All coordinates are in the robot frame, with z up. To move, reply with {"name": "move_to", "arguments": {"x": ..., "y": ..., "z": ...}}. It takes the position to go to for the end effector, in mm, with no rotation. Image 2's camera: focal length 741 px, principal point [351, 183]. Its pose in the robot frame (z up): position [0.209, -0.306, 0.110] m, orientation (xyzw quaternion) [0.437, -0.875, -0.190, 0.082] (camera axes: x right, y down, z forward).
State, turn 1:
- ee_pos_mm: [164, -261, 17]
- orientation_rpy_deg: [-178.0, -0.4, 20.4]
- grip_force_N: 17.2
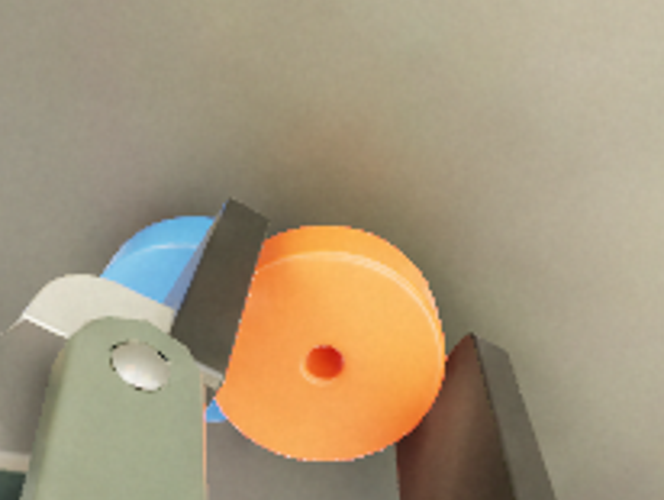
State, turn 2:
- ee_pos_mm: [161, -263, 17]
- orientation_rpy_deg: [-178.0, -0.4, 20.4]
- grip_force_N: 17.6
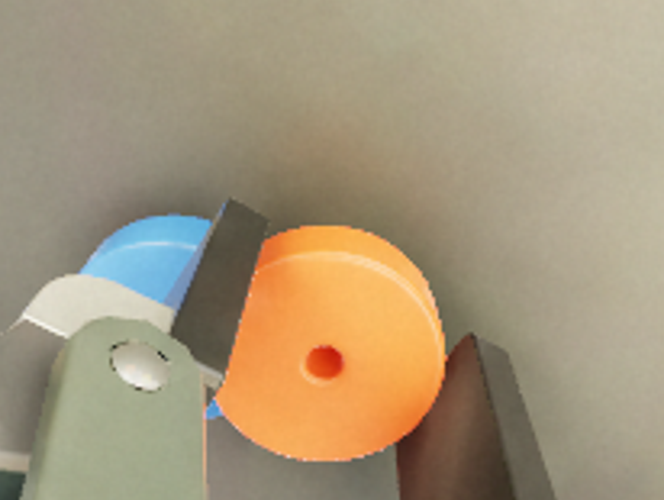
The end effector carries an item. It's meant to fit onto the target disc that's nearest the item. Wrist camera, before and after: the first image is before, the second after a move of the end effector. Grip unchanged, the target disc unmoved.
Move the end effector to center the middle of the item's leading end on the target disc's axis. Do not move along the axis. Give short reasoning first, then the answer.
Now at [161, -263, 17]
Move by [12, 22, 0]
x: 161 + 12 = 173
y: -263 + 22 = -241
z: 17 + 0 = 17
Answer: {"name": "move_to", "arguments": {"x": 173, "y": -241, "z": 17}}

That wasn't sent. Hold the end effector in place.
{"name": "move_to", "arguments": {"x": 161, "y": -263, "z": 17}}

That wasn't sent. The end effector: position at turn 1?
[164, -261, 17]

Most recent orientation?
[-178.0, -0.4, 20.4]
